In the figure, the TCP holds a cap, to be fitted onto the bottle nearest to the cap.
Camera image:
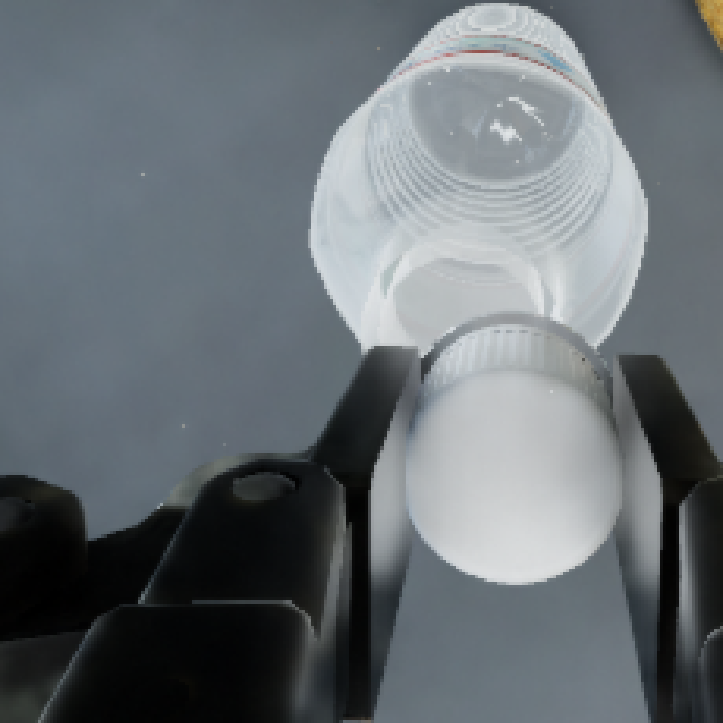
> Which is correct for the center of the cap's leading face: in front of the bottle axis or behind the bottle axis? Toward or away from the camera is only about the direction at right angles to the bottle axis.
Behind

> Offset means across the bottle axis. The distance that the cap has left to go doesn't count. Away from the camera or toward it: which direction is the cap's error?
Away from the camera.

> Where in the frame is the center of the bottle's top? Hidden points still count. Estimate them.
(461, 335)

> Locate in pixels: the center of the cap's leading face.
(512, 412)

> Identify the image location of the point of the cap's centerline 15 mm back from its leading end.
(511, 473)

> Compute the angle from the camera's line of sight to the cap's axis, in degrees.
25°

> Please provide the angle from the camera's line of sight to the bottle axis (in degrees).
25°

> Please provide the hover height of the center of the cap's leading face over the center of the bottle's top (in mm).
4.7 mm

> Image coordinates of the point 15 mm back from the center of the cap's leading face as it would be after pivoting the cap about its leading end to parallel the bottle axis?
(511, 482)

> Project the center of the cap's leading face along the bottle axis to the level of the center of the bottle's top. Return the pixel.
(513, 394)
